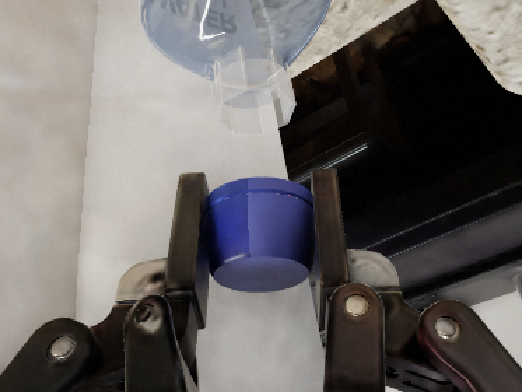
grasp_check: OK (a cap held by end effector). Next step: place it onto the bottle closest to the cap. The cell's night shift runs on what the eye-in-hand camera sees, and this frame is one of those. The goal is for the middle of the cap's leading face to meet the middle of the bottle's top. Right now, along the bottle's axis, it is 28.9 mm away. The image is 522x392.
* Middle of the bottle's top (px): (255, 113)
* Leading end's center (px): (260, 202)
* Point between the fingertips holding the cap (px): (260, 193)
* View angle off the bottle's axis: 53°
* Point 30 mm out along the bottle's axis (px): (268, 198)
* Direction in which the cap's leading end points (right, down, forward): [-0.05, -0.79, 0.61]
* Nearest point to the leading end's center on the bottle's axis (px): (267, 194)
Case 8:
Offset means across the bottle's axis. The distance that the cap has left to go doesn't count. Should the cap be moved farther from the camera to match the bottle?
No
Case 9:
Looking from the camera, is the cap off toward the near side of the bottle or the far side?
Far side
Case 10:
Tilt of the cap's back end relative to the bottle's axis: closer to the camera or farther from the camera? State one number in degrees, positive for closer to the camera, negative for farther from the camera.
1
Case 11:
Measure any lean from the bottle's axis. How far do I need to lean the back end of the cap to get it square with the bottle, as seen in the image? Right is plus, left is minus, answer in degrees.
6°
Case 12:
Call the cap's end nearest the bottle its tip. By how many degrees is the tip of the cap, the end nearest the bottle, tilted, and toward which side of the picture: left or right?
6° to the right
